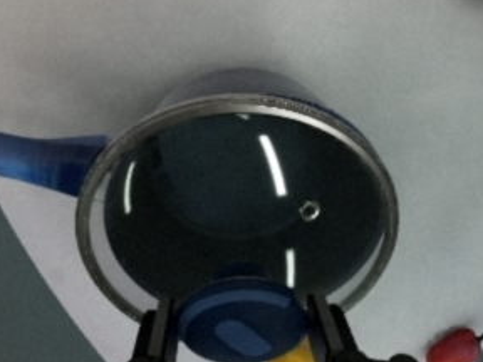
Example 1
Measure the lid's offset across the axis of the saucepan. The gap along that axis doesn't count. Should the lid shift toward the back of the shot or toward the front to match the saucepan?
Toward the back
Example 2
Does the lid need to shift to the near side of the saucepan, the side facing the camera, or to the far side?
far
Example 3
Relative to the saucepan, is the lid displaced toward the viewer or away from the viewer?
Toward the viewer
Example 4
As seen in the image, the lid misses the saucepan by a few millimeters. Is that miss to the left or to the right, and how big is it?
To the left, 7.8 mm
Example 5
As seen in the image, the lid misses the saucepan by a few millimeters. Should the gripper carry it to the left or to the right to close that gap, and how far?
To the right, 7.8 mm
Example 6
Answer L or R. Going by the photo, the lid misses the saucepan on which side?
L
